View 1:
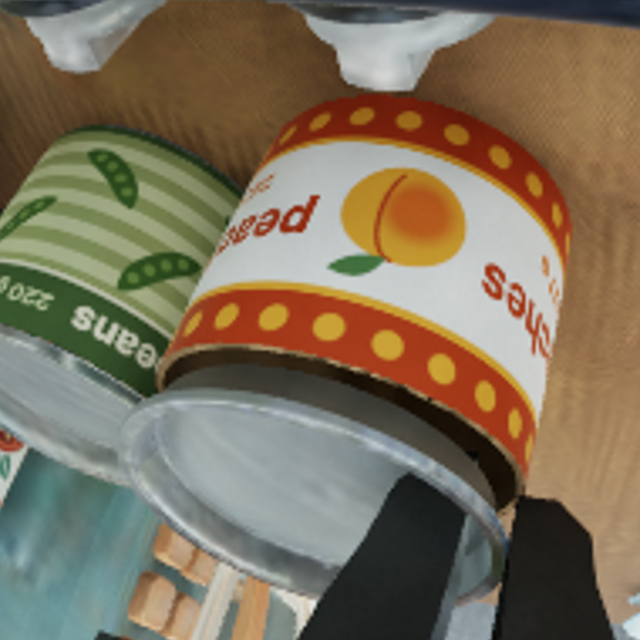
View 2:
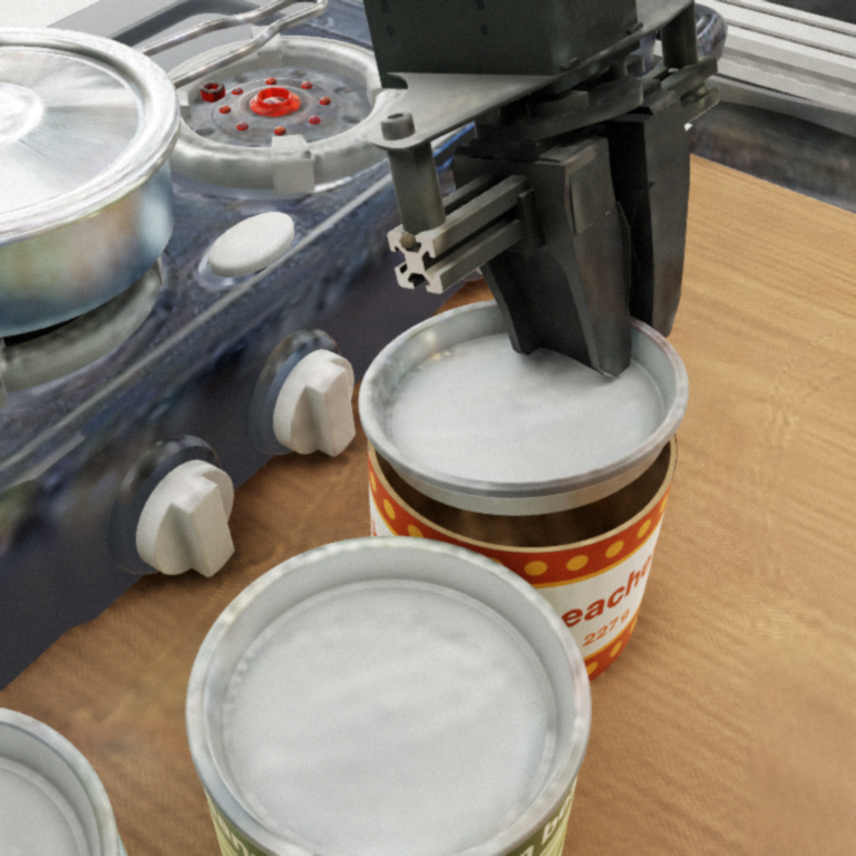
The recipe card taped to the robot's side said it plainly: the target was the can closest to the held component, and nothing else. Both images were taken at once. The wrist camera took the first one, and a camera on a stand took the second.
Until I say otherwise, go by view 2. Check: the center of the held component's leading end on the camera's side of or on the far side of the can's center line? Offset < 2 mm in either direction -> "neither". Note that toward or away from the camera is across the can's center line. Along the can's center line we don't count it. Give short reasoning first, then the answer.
View 2: leading end at (522, 418), can at (521, 434)
View 1: leading end at (319, 480), can at (335, 449)
Let g be the gap along the axis, d the offset away from view 2's camera, and s the offset to the right in view 2
s ≈ 0.0 mm
In view 2 it looks 3.4 mm out along the axis: 0.71 g + 0.71 d = 3.4
In view 1 it looks 5.9 mm out along the axis: 0.93 g - 0.26 d + 0.24 s = 5.9
Solving: g = 6.0 mm, d = -1.2 mm
=> neither

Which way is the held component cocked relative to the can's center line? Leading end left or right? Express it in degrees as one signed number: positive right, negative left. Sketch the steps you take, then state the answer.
Leading end at (522, 418)
10 mm back along its center line: (520, 379)
If it were straight, that would be at (526, 383)
The difference has a component of 6.0 px left
At about 4.96 px/mm, that's 6.0 / 4.96 = 1.2 mm
Its rear end leans asin(1.2 / 10) = 7° that way, so its leading end points right
=> 7

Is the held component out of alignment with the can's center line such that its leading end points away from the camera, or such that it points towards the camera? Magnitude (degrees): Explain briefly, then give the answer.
If it were straight, the held component would be seen about 46° from end-on
It's seen about 52° from end-on
Its rear end leans 52 - 46 = 6° away from the camera, so its leading end points towards the camera
=> 6° towards

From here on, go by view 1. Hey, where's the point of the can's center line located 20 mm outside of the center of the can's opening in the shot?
(299, 557)

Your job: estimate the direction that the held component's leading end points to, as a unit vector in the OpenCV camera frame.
[0.18, -0.62, 0.76]

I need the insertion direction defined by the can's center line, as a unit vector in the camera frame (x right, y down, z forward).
[0.21, -0.73, 0.65]

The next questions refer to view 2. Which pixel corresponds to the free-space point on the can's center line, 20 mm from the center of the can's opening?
(527, 364)

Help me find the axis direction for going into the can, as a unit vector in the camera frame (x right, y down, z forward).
[-0.01, 0.71, 0.70]

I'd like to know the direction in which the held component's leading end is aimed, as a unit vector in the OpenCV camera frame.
[0.10, 0.78, 0.61]

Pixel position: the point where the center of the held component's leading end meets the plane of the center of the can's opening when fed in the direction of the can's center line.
(521, 438)

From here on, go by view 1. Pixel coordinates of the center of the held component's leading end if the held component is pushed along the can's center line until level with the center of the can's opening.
(330, 449)
